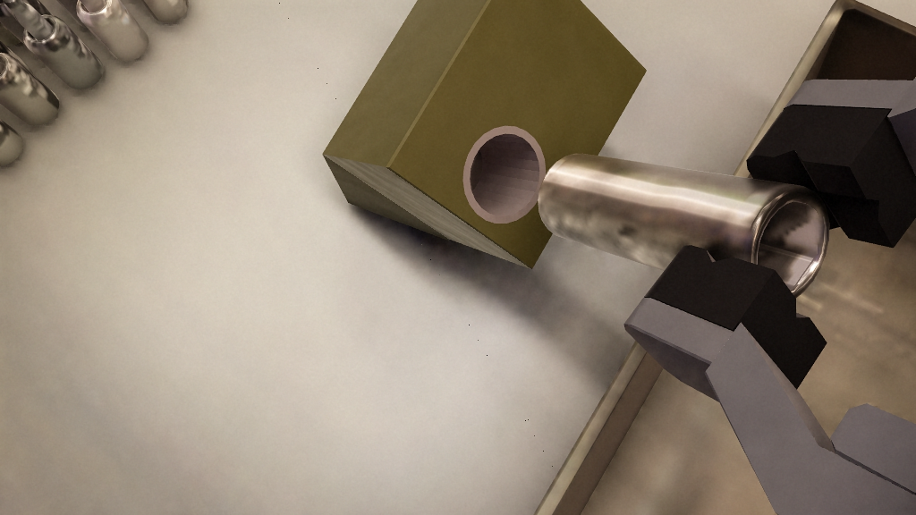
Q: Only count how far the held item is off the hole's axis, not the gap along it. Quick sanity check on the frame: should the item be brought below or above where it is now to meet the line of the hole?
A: Above
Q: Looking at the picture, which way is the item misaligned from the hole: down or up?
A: Down
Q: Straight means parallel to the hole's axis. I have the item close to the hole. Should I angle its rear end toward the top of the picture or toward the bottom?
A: Top
